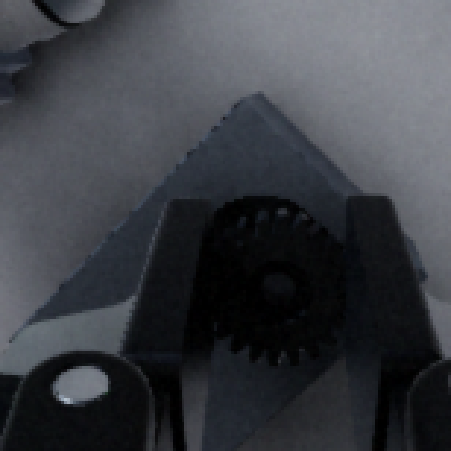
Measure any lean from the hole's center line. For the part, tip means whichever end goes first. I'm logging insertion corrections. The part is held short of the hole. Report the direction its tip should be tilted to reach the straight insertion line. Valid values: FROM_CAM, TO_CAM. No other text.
TO_CAM
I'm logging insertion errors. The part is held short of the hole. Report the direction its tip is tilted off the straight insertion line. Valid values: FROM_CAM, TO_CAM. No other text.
FROM_CAM
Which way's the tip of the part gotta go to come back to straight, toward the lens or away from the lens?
Toward
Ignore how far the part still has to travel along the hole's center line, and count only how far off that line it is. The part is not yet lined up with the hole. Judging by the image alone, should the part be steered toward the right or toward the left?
Toward the left
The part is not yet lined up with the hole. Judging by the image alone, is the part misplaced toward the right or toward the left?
Toward the right
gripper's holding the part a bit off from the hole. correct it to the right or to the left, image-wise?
to the left
